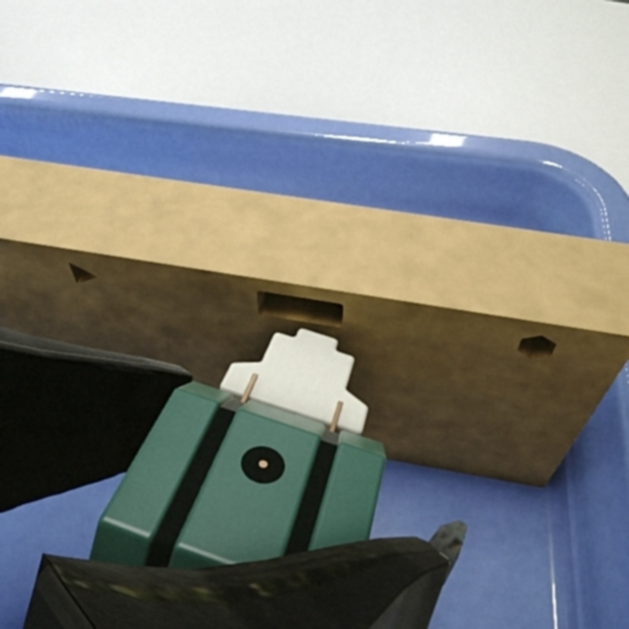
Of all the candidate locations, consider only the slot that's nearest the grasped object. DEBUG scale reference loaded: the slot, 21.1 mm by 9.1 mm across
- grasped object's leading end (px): (316, 344)
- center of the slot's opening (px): (299, 309)
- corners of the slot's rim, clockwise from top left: (256, 290), (343, 304), (341, 327), (258, 314)
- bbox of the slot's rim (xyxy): [256, 290, 343, 327]
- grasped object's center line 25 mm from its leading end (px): (288, 418)
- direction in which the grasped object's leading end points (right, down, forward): [0.25, -0.61, 0.75]
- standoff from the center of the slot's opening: 5 mm
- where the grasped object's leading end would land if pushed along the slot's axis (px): (319, 330)

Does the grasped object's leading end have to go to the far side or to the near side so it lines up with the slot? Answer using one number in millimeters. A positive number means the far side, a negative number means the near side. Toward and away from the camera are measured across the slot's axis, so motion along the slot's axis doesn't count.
-6

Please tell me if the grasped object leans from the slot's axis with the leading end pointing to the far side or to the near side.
far side

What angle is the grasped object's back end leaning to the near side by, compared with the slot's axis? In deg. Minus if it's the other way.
11

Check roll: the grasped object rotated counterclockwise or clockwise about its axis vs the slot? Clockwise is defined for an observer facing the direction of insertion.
clockwise

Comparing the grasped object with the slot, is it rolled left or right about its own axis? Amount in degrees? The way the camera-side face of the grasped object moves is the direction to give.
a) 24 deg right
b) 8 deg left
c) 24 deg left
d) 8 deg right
d

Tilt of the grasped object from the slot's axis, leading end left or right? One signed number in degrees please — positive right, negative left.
5

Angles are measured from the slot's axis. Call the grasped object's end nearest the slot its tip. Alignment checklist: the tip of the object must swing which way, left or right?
left
